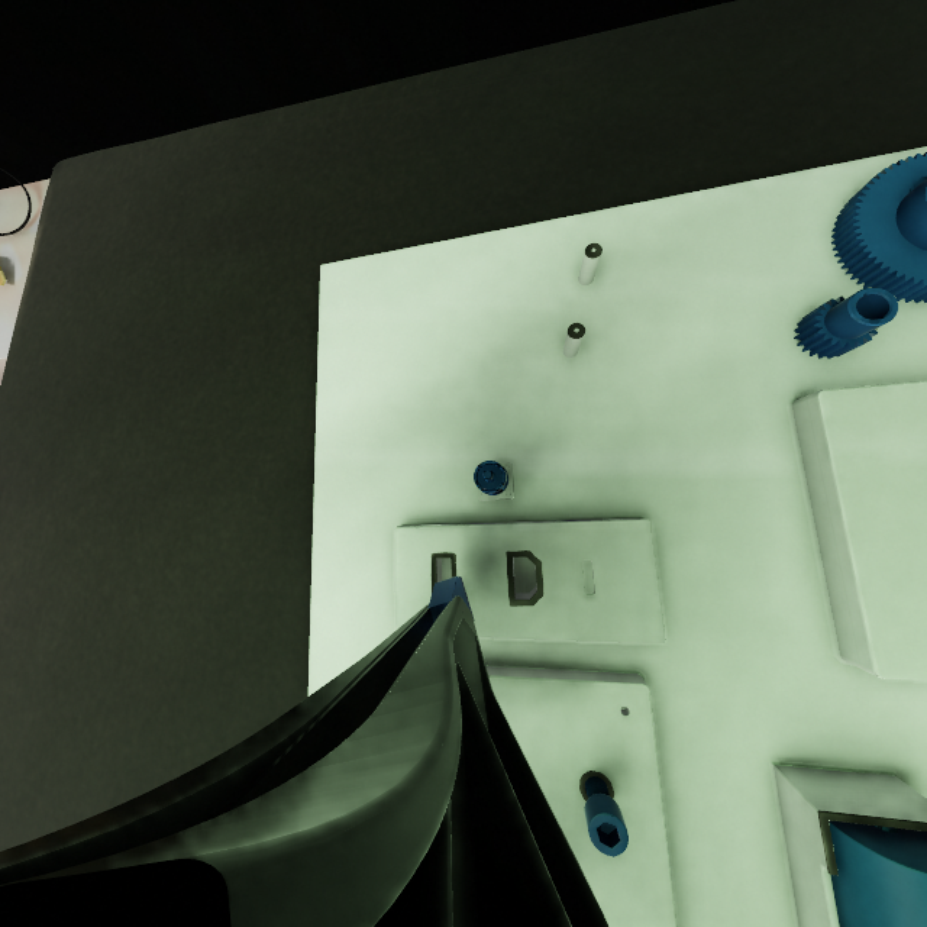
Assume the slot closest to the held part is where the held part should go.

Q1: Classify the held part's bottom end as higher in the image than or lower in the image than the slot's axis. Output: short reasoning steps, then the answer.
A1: Leading end at [460, 600], slot at [444, 579]
Gap along the axis ≈ 11.8 mm
Pushed straight in, it lands at [465, 593]
Its miss has a component of 12.5 px toward the bottom of the picture
Scale that way ≈ 2.26 px/mm
Offset = 12.5 / 2.26 = 5.5 mm
Final answer: lower

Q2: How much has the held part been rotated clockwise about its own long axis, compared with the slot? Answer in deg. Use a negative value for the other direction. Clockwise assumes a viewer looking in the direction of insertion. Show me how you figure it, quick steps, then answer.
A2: Across its leading end, its midline runs from [454, 578] to [467, 623]
Matched to the slot, that would run from [460, 577] to [461, 624]
So it's rolled about 17° anticlockwise
Final answer: -17

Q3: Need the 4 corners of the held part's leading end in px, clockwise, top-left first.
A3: [447, 580], [461, 576], [474, 621], [460, 625]

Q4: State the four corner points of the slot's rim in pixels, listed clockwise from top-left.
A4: [435, 558], [451, 558], [452, 601], [436, 601]

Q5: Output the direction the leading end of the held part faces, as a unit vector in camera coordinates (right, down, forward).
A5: [0.22, 0.17, 0.96]

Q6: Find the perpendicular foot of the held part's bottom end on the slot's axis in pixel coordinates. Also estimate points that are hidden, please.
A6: [437, 585]
